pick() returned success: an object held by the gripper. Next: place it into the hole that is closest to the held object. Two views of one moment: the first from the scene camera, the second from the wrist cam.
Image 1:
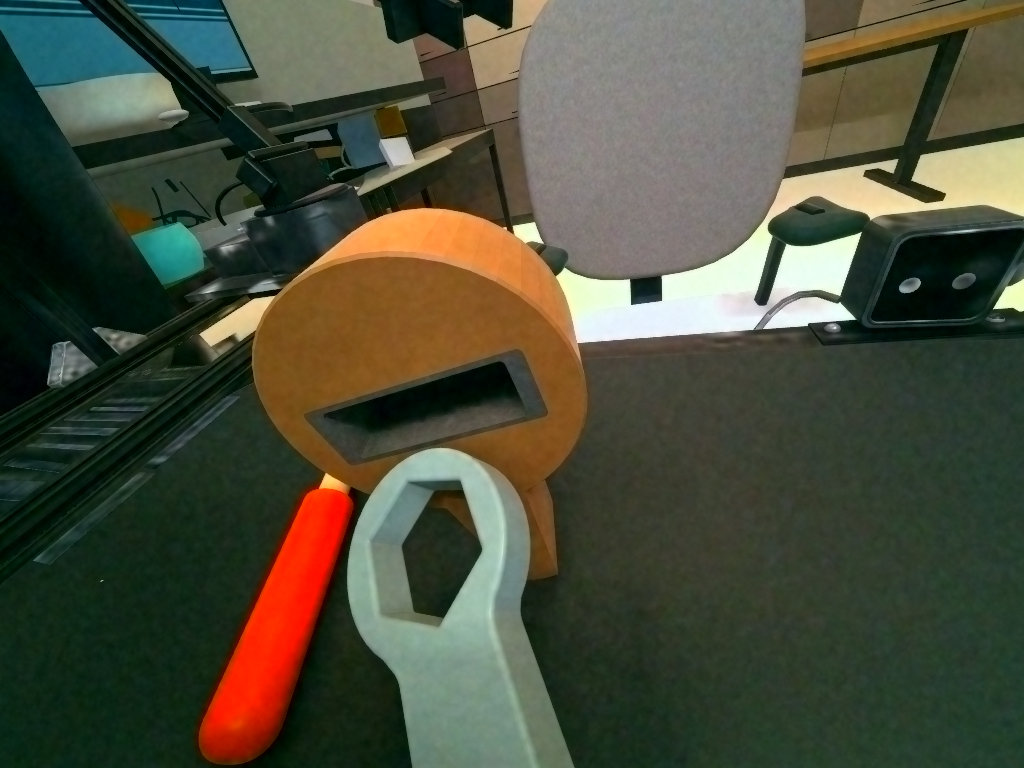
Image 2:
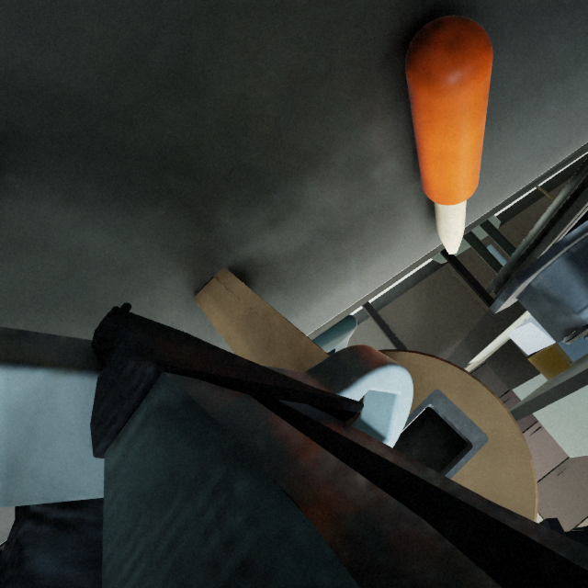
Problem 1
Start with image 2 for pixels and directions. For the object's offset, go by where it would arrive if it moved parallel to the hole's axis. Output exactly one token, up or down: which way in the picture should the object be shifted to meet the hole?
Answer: down

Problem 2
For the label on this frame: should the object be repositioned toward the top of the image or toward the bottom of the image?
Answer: Bottom

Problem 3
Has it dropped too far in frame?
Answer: No

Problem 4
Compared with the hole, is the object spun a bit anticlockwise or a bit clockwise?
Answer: anticlockwise

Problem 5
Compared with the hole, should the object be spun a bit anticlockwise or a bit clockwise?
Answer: clockwise

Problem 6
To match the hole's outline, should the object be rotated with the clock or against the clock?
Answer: with

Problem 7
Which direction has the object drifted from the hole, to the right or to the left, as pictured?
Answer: It has drifted to the left.

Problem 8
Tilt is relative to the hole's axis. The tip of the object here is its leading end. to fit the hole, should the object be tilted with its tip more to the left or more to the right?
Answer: left
